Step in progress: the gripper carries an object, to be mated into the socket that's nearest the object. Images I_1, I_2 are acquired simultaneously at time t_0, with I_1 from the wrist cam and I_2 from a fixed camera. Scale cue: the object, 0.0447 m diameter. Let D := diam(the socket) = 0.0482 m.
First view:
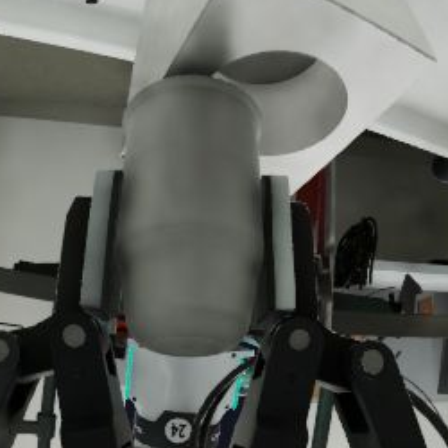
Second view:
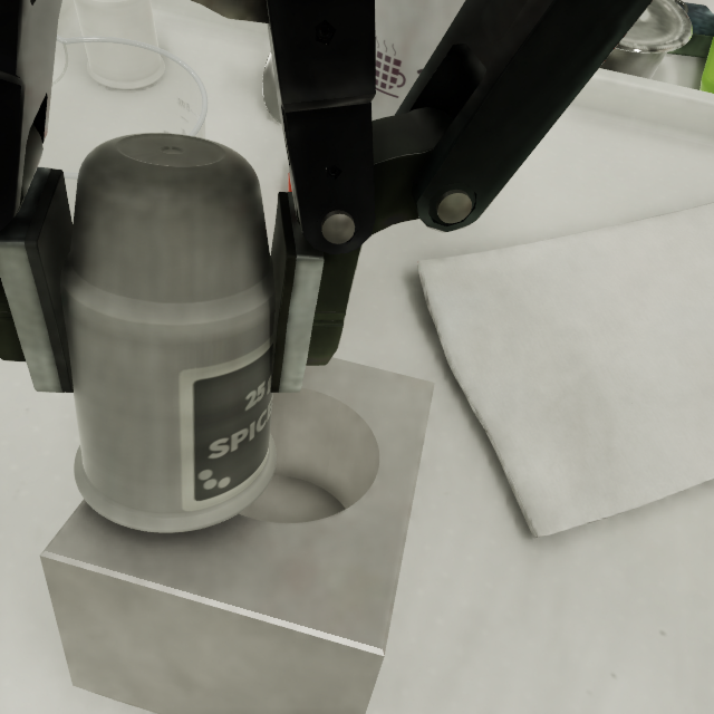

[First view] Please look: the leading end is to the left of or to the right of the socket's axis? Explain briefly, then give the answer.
Leading end at [192, 124], socket at [273, 109]
Gap along the axis ≈ 2.2 mm
Pushed straight in, it lands at [192, 118]
Its miss has a component of 81.5 px to the left
Scale that way ≈ 3.12 px/mm
Offset = 81.5 / 3.12 = 26.1 mm
=> left
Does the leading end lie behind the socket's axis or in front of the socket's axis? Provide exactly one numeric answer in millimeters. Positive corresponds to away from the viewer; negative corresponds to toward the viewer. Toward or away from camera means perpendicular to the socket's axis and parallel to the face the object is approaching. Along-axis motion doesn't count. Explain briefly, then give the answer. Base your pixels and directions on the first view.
The first view: leading end at [192, 124], socket at [273, 109]
The second view: leading end at [179, 461], socket at [285, 446]
Let g be the gap along the axis, d the offset away from the first view's camera, and s the offset to the right in the first view
s ≈ -26.1 mm
In the first view it looks 1.4 mm out along the axis: 0.73 g + 0.68 d + 0.08 s = 1.4
In the second view it looks -5.7 mm out along the axis: 0.71 g - 0.67 d + 0.21 s = -5.7
Solving: g = 2.3 mm, d = 2.7 mm
=> 2.7
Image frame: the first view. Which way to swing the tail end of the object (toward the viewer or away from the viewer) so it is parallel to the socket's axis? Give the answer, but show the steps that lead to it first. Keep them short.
If it were straight, the object would be seen about 48° from end-on
It's seen about 46° from end-on
Its tail end leans 48 - 46 = 2° toward the viewer, so its leading end points away from the viewer
=> away
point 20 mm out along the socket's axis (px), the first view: [279, 159]
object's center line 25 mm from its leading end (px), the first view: [191, 187]
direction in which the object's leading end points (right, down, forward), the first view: [0.03, -0.80, 0.60]
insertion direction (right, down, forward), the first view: [0.04, -0.82, 0.58]
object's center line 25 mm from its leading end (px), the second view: [177, 375]
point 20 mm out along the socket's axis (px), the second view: [292, 384]
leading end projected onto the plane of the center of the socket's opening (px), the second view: [179, 467]
